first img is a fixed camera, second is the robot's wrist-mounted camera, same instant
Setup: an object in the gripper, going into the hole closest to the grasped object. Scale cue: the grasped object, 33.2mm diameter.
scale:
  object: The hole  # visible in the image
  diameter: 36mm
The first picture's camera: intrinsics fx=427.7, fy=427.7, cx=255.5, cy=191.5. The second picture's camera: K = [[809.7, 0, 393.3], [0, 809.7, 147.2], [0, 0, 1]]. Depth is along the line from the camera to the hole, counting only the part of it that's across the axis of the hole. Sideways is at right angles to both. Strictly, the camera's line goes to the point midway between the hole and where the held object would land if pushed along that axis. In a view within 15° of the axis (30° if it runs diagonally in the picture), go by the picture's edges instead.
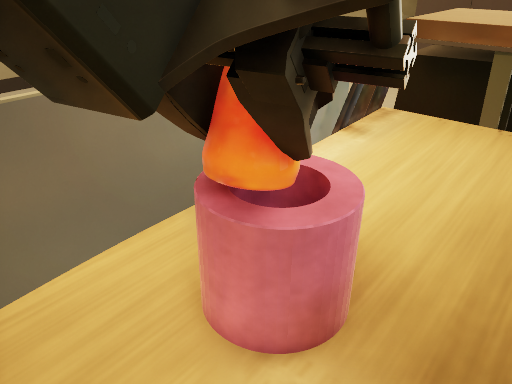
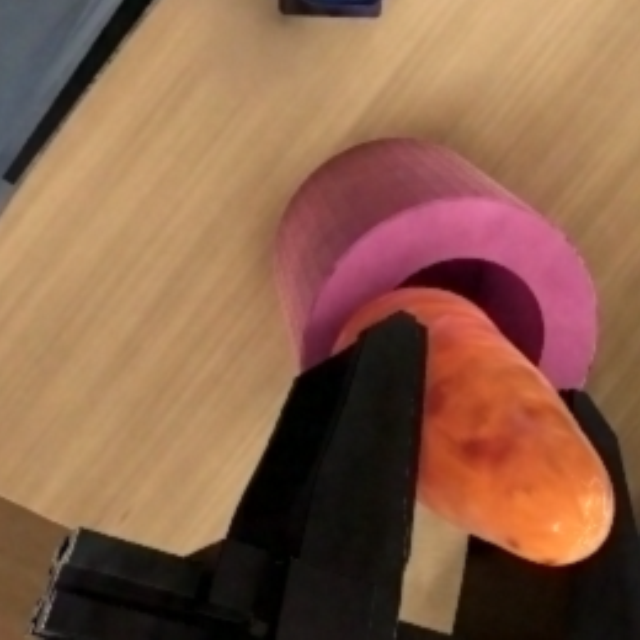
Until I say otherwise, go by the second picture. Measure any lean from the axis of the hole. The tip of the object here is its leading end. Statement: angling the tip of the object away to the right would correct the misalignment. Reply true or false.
true
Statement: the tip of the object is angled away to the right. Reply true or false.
false
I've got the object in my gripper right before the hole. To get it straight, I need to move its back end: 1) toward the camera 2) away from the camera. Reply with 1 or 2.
2
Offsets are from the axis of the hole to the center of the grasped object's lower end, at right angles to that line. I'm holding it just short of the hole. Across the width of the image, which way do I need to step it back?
To the right.
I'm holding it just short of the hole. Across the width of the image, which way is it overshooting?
To the left.
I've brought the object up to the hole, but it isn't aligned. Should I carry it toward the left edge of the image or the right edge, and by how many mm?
The right edge, 10.2 mm
